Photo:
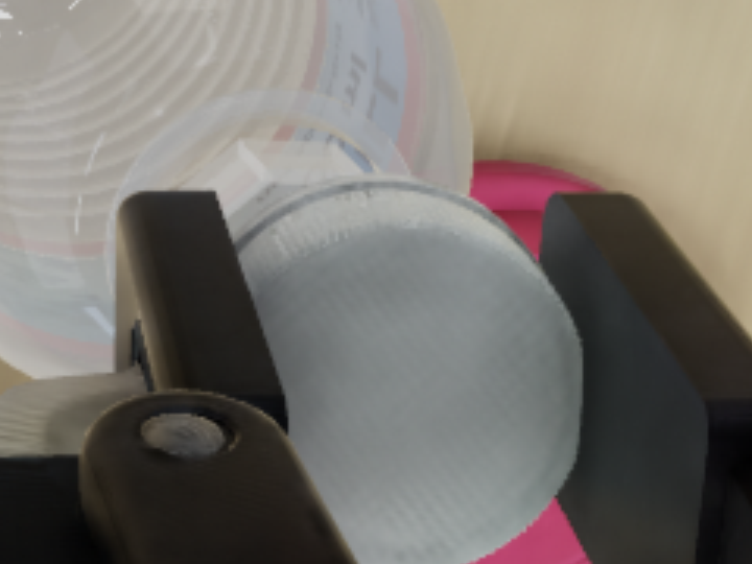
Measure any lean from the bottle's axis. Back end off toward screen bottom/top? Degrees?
Toward screen top, 5°
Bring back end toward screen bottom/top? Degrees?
Toward screen bottom, 5°
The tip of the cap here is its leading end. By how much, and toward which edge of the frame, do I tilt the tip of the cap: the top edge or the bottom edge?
5° toward the top edge
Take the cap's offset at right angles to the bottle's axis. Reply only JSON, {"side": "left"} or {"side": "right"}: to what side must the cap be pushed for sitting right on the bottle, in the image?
{"side": "right"}
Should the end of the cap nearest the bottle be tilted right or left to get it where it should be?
left
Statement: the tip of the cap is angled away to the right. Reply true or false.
true
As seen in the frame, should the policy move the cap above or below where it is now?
Below
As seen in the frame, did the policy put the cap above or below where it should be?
Above
